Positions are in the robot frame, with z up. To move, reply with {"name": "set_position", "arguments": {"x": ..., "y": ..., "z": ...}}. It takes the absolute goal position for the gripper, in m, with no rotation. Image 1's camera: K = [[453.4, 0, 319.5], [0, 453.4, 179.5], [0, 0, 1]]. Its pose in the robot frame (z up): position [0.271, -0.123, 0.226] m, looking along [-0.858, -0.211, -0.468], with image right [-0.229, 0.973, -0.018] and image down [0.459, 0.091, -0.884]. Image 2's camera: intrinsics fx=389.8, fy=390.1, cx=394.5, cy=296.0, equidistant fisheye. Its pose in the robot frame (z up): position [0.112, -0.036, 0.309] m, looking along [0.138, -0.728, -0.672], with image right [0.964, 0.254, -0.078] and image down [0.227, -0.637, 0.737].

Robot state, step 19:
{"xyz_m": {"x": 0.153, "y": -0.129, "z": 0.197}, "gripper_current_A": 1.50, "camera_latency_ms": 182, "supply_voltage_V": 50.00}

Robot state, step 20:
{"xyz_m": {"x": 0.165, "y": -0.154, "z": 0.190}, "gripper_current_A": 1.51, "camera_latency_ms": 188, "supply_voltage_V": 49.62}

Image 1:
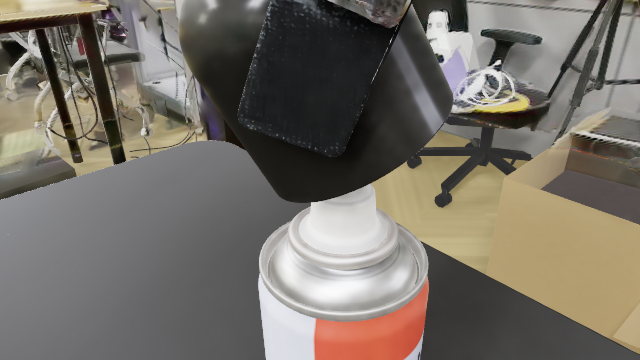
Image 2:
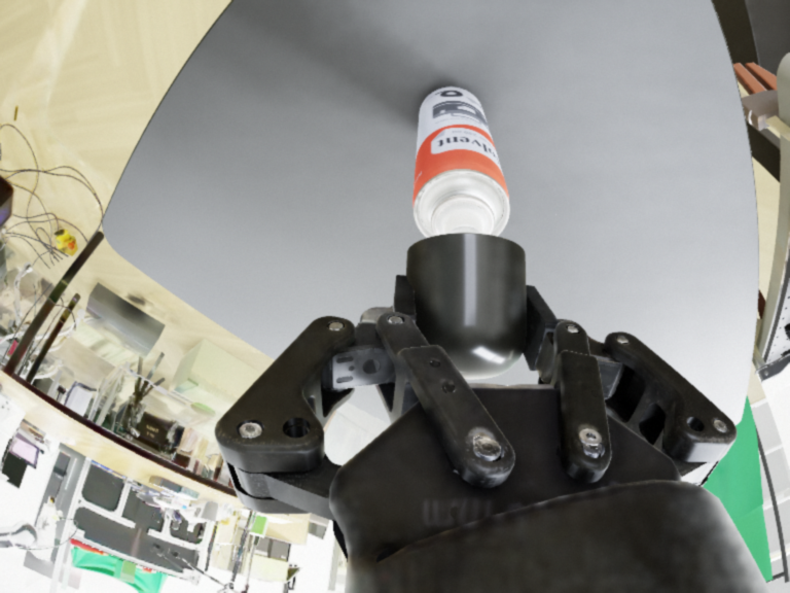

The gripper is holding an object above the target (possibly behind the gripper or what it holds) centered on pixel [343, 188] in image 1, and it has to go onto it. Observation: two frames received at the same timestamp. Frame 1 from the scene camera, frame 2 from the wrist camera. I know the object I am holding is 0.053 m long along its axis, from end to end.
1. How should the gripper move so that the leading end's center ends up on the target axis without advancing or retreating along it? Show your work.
Now at {"x": 0.165, "y": -0.154, "z": 0.190}
Move by {"x": 0.001, "y": -0.004, "z": 0.000}
x: 0.165 + 0.001 = 0.166
y: -0.154 - 0.004 = -0.158
z: 0.190 + 0.000 = 0.190
Answer: {"name": "set_position", "arguments": {"x": 0.166, "y": -0.158, "z": 0.190}}
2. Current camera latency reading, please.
188 ms
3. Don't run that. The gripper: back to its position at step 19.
{"name": "set_position", "arguments": {"x": 0.153, "y": -0.129, "z": 0.197}}
